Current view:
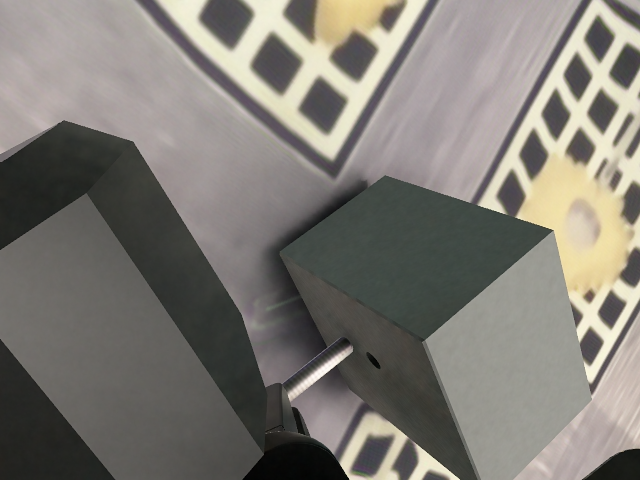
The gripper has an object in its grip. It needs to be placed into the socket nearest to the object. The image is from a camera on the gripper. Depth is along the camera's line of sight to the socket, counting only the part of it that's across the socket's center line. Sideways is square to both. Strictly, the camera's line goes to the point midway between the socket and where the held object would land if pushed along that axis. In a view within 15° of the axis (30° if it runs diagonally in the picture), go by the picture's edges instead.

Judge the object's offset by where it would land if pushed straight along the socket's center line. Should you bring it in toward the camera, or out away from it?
In toward the camera
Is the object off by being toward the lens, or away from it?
Away from the lens, 3.7 mm.
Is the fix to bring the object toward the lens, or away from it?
Toward the lens, 3.7 mm.
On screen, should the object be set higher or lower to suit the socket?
lower
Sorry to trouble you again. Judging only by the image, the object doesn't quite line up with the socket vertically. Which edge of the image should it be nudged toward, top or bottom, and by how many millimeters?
Bottom, 8.3 mm
